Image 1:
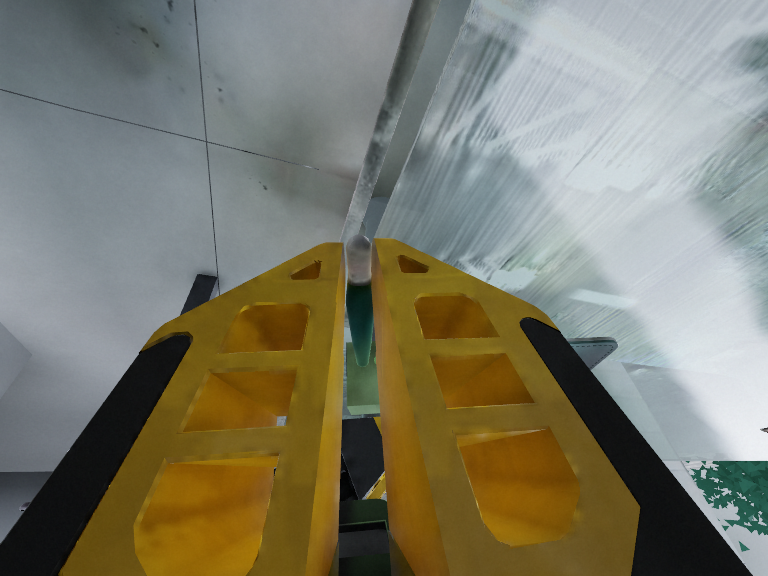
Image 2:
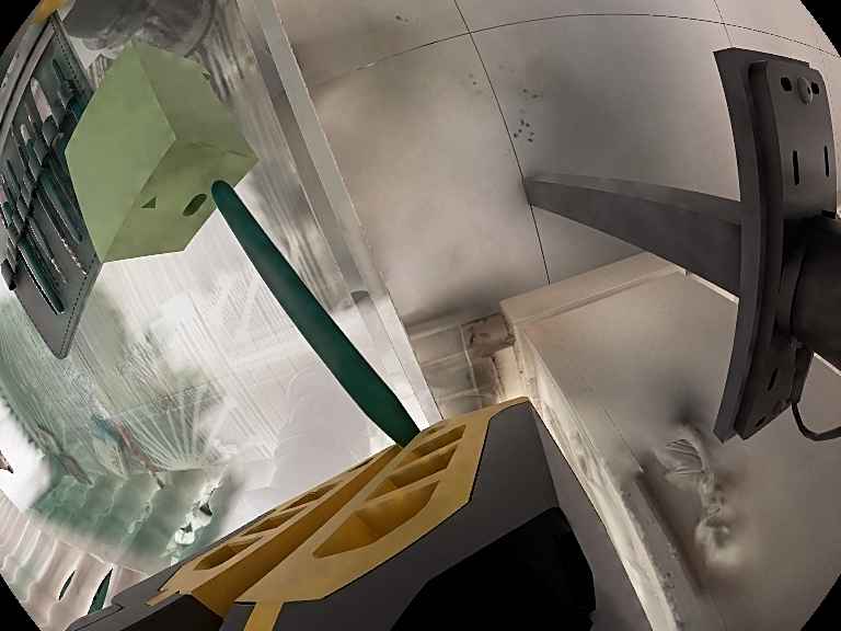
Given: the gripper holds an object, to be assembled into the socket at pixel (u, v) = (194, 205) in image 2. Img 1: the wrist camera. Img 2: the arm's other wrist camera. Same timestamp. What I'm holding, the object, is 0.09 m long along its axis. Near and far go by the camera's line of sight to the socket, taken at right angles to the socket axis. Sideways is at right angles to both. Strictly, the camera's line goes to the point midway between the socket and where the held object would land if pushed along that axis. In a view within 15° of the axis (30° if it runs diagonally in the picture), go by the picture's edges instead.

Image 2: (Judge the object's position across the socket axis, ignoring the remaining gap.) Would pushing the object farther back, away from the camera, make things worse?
No
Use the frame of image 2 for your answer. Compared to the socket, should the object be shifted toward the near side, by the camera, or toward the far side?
Toward the far side, 6.5 mm.
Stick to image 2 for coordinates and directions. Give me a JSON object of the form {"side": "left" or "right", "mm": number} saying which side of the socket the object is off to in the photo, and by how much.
{"side": "right", "mm": 6.9}
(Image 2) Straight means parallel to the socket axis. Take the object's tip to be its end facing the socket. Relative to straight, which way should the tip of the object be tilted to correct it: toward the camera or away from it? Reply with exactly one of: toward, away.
away
